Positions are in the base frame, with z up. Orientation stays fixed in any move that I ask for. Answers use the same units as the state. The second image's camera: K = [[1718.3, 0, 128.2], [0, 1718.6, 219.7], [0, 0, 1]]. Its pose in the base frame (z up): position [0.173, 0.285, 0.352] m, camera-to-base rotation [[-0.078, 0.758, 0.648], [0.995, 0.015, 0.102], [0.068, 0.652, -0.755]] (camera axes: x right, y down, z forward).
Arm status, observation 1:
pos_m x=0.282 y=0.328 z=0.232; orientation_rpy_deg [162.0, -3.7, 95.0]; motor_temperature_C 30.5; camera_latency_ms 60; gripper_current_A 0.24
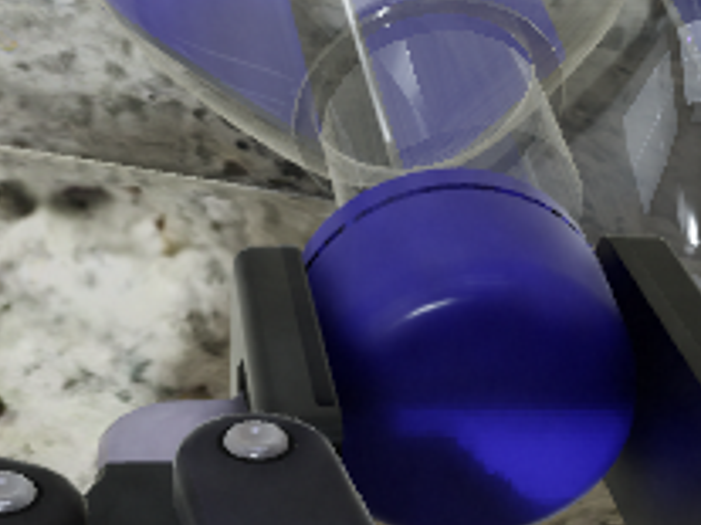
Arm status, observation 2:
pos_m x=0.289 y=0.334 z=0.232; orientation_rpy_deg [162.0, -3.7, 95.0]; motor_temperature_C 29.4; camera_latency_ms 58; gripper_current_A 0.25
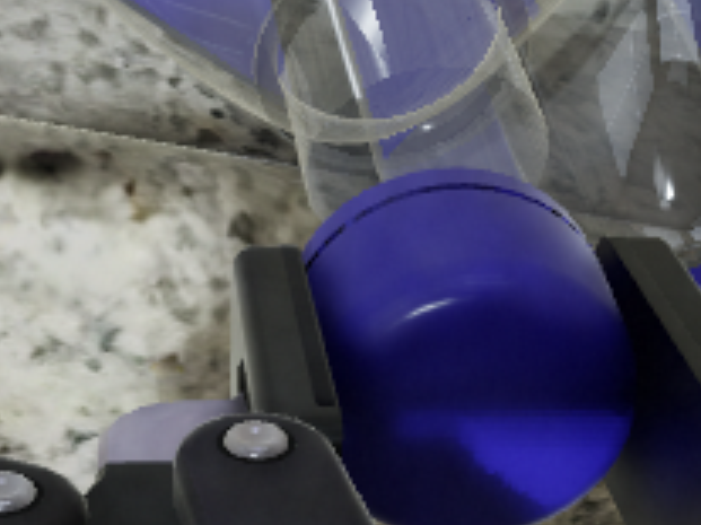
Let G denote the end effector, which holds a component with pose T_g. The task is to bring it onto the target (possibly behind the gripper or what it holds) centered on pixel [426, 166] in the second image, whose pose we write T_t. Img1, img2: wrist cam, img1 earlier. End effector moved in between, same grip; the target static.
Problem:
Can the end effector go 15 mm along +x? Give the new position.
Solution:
x=0.304 y=0.334 z=0.232
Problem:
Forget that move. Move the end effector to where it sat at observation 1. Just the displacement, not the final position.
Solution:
x=-0.007 y=-0.006 z=0.000
